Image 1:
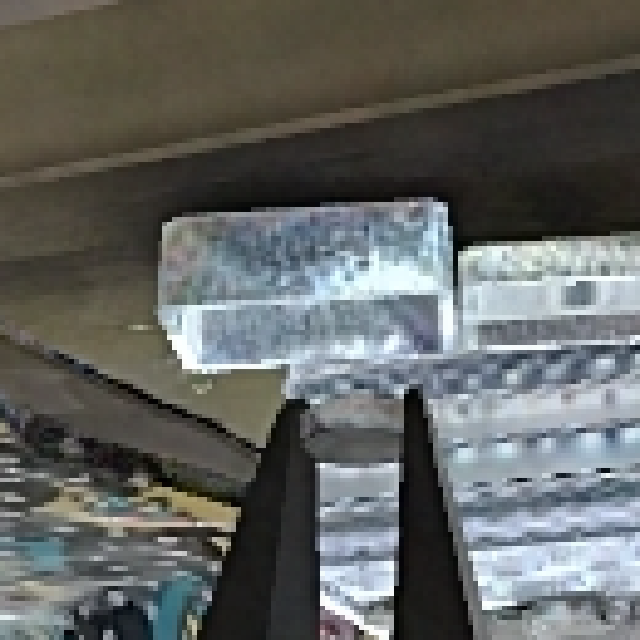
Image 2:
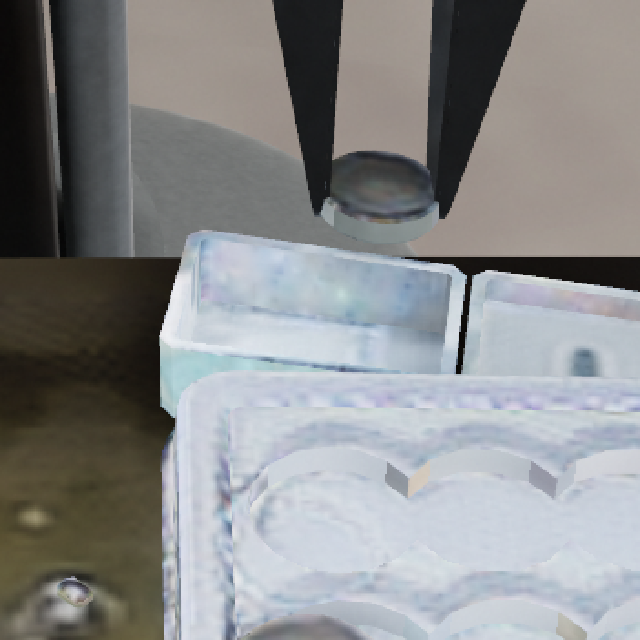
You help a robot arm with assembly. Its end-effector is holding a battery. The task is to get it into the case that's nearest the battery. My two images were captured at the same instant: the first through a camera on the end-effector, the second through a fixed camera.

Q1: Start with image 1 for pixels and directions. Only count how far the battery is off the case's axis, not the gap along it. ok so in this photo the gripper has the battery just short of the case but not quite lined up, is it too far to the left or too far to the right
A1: too far to the right

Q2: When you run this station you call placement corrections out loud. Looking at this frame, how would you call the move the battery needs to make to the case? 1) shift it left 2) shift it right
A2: 1

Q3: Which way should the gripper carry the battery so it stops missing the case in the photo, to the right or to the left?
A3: It should carry it to the left.

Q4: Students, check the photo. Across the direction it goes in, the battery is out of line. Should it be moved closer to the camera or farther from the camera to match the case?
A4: Farther

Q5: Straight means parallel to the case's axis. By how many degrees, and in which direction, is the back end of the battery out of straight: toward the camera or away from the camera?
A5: 2°, toward the camera

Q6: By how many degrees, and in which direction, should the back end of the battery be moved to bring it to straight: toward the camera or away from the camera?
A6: 2°, away from the camera
